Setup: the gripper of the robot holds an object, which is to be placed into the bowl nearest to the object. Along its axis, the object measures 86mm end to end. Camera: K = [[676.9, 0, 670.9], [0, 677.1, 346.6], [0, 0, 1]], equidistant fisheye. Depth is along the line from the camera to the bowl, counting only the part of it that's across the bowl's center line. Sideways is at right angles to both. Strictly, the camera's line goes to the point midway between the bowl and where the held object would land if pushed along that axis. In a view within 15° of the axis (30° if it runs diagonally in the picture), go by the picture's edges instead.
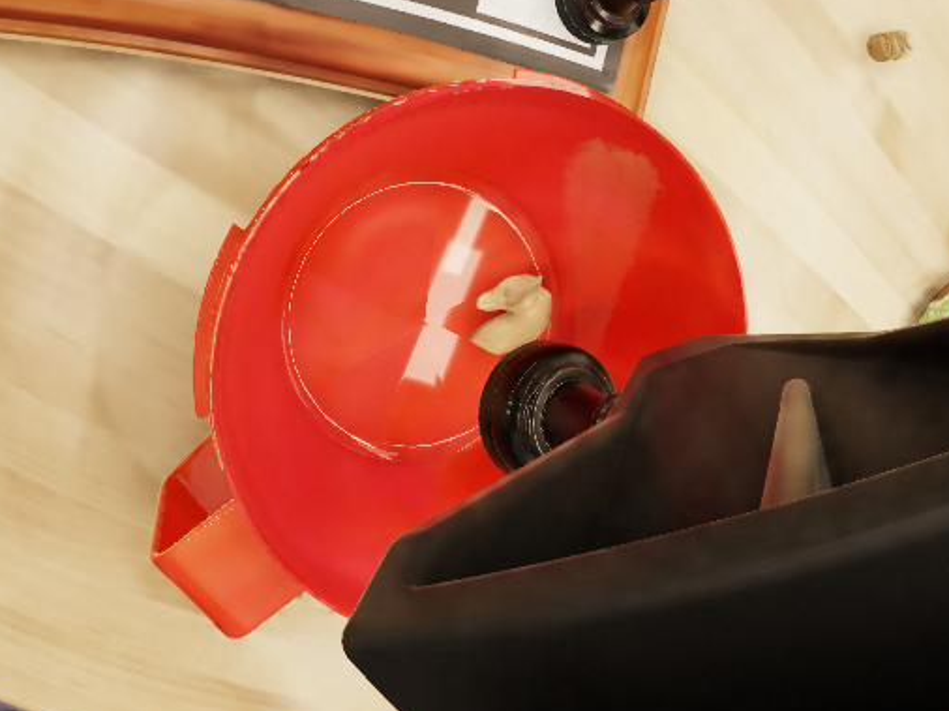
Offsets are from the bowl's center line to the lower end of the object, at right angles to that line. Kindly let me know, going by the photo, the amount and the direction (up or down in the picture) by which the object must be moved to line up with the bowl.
Up, 2 mm
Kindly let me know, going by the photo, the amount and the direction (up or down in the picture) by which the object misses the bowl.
Down, 2 mm
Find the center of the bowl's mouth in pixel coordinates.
[524, 391]
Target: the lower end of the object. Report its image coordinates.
[541, 412]
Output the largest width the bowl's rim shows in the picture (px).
570 px
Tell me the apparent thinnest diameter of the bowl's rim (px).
504 px
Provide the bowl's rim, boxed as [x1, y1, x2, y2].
[218, 88, 744, 639]
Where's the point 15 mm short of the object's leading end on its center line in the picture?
[583, 421]
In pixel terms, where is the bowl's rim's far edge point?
[690, 506]
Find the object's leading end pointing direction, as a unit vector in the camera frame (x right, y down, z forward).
[-0.69, -0.04, 0.72]
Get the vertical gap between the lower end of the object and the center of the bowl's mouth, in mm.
11 mm
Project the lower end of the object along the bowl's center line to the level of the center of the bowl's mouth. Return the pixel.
[520, 396]
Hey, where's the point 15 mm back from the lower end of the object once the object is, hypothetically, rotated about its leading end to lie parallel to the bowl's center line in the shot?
[576, 436]
